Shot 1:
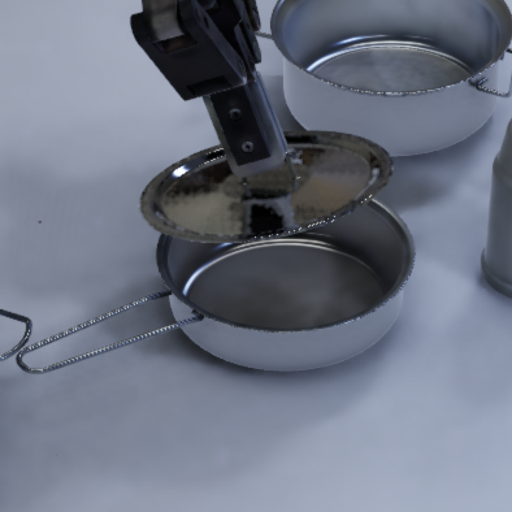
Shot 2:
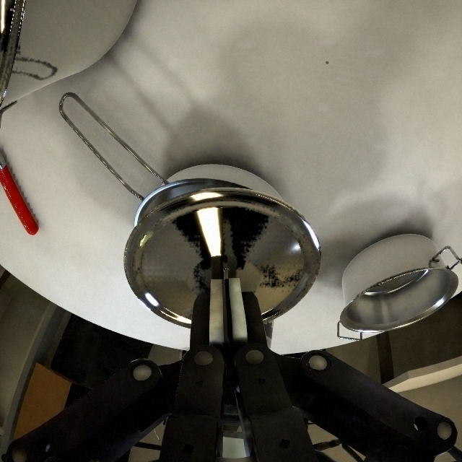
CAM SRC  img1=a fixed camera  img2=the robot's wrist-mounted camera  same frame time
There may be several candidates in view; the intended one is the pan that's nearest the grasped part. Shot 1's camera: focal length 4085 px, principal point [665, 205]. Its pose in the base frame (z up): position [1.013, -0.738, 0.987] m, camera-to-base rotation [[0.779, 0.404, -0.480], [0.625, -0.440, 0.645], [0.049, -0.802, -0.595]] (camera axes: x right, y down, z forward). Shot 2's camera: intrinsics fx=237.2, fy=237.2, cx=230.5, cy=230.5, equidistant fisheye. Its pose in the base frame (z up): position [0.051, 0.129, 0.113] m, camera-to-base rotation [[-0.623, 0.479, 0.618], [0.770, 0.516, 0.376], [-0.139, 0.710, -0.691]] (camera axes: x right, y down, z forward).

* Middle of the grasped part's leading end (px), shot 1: [269, 186]
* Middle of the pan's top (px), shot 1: [286, 252]
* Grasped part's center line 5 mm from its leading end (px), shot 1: [267, 174]
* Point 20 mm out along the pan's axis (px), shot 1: [285, 210]
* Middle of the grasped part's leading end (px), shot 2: [229, 278]
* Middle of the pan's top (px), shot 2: [213, 250]
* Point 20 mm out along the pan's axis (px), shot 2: [206, 279]
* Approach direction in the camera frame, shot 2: [0.14, -0.71, 0.69]
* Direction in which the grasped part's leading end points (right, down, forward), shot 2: [-0.07, -0.58, 0.81]
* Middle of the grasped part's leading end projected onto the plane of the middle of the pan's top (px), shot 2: [235, 245]
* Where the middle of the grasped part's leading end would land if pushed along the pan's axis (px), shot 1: [270, 231]

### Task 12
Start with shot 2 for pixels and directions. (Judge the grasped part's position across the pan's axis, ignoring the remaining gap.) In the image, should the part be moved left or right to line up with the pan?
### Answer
Left

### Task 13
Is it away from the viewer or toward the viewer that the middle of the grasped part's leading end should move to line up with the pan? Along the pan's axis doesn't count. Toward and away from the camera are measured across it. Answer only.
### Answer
Away

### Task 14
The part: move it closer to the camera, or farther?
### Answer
Farther

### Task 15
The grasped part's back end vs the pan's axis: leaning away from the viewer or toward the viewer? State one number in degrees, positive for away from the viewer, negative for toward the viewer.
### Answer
-12

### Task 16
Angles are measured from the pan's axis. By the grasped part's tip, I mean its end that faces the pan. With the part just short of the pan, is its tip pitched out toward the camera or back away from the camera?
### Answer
Back away from the camera

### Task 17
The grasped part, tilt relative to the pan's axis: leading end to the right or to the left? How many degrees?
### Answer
10° left

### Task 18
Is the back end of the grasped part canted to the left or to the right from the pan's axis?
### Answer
Right
